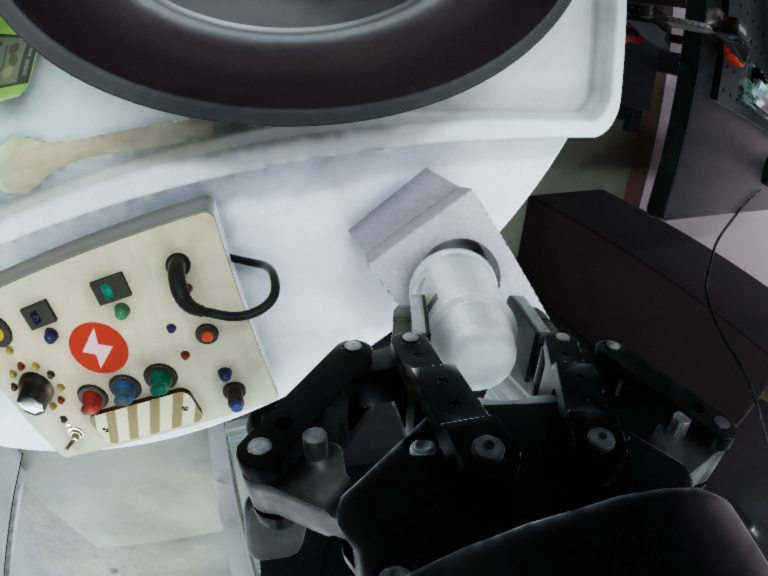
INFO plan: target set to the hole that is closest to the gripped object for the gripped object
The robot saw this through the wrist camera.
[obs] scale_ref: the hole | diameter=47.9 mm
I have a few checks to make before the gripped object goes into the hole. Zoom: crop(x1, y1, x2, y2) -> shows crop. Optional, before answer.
crop(320, 190, 510, 380)
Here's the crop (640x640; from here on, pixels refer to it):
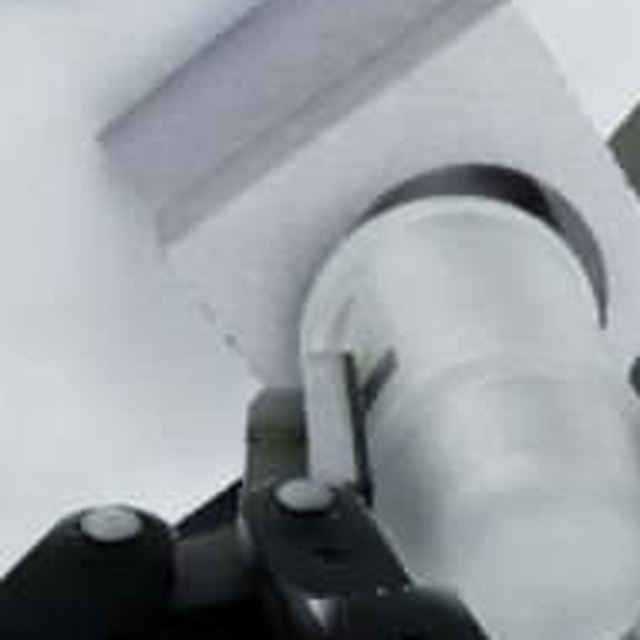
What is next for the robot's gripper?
Swing the gripped object's tail end 6° to the right and 4° toward the top of the picture, pivoting on its leading end. Move the gripped object 4.4 mm to the right and 2.5 mm toward the top of the picture. Then guide it straight in.
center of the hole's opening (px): (467, 312)
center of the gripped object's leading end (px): (450, 339)
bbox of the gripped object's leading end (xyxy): [300, 194, 595, 474]
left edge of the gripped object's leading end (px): (299, 338)
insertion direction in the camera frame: [-0.08, -0.30, 0.95]
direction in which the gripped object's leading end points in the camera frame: [0.02, -0.36, 0.93]
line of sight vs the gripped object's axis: 23°
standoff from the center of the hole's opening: 6.2 mm
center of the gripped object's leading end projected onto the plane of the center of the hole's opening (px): (440, 327)
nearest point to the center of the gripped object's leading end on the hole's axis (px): (478, 323)
